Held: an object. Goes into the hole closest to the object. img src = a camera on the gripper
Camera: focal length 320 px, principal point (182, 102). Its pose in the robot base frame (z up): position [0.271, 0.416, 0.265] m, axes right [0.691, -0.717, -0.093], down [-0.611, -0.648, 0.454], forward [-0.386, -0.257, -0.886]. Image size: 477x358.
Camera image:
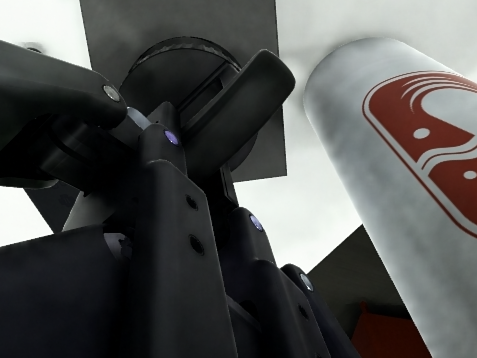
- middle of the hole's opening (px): (186, 102)
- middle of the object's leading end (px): (187, 107)
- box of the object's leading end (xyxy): [123, 42, 251, 164]
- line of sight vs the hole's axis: 11°
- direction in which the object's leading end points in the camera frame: [0.05, -0.30, 0.95]

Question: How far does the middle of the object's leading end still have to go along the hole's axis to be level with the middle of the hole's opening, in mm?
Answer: Hard to tell from nearly end-on: roughly 0 to 18 mm. A side view would help.
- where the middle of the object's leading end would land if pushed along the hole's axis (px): (186, 103)

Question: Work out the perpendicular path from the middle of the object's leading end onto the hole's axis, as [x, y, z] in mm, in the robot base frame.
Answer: [0.6, 0.5, -0.2]

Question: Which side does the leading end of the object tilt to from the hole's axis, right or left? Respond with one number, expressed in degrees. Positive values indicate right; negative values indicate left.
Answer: 5

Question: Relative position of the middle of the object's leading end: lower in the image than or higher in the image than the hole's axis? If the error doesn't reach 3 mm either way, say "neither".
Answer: neither

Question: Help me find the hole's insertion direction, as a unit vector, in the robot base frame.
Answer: [-0.29, -0.11, -0.95]

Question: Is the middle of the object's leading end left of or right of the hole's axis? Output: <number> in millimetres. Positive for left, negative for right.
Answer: 0

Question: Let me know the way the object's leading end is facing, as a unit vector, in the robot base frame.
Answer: [-0.15, -0.09, -0.98]

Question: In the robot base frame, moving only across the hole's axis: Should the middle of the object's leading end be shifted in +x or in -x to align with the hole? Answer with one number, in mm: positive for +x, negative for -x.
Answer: 1

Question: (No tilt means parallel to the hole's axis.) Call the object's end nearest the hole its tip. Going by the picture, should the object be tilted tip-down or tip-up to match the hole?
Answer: tip-down

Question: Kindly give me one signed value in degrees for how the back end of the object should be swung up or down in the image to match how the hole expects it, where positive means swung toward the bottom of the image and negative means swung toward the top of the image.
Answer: -7°
